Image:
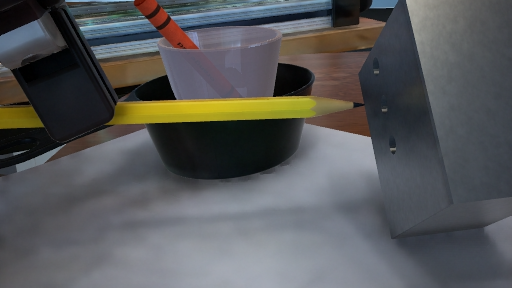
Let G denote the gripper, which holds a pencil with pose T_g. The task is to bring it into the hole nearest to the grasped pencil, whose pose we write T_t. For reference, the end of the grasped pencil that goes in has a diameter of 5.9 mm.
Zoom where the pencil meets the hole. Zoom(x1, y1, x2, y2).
zoom(280, 50, 420, 190)
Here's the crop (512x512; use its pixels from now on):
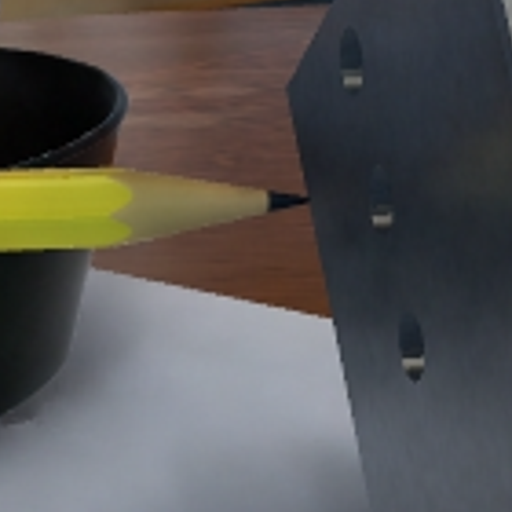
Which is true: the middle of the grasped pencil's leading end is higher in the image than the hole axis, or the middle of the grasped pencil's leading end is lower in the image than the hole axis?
higher
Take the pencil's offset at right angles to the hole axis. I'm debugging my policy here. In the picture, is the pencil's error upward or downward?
Upward
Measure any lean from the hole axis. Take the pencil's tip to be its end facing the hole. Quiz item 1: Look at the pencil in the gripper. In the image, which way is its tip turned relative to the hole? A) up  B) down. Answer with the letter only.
B
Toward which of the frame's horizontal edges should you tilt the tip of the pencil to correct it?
Toward the top edge
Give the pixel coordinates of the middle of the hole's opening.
(380, 200)
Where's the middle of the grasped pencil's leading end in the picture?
(310, 200)
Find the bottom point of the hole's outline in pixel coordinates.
(384, 236)
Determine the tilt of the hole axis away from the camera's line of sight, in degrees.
72°
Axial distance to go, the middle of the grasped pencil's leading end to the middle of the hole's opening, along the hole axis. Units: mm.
6 mm
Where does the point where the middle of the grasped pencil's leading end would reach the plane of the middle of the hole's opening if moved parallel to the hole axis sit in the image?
(374, 193)
